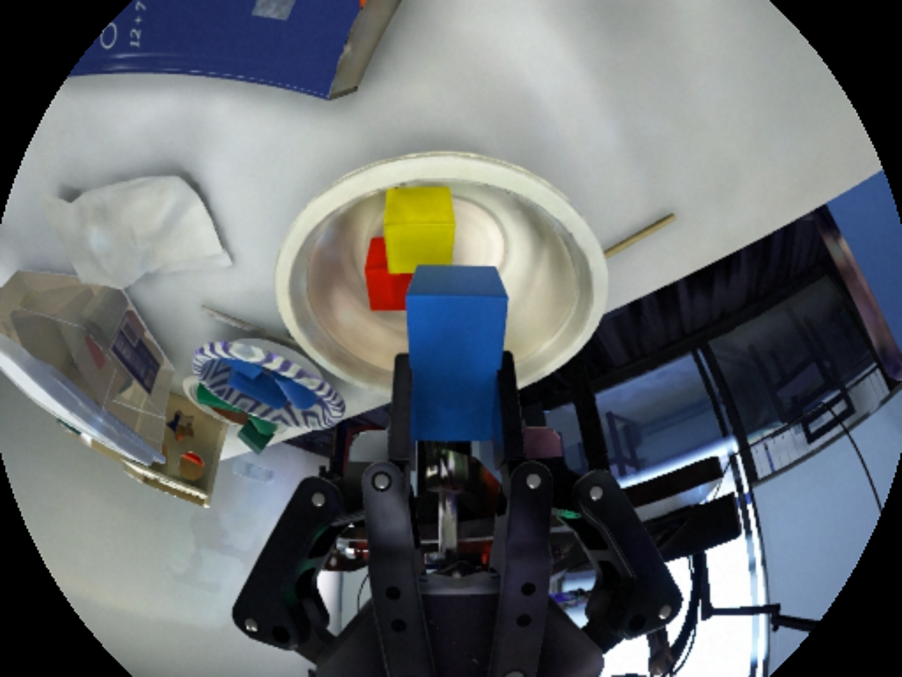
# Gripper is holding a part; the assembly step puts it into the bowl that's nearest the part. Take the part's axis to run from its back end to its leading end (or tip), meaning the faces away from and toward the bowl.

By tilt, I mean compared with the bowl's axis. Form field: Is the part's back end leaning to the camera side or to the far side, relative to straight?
The back end leans 22° to the camera side.

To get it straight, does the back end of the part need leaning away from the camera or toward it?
Away from the camera

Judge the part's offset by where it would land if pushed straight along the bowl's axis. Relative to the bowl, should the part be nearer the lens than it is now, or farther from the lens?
Farther

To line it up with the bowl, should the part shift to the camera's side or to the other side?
the other side

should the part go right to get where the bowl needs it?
no
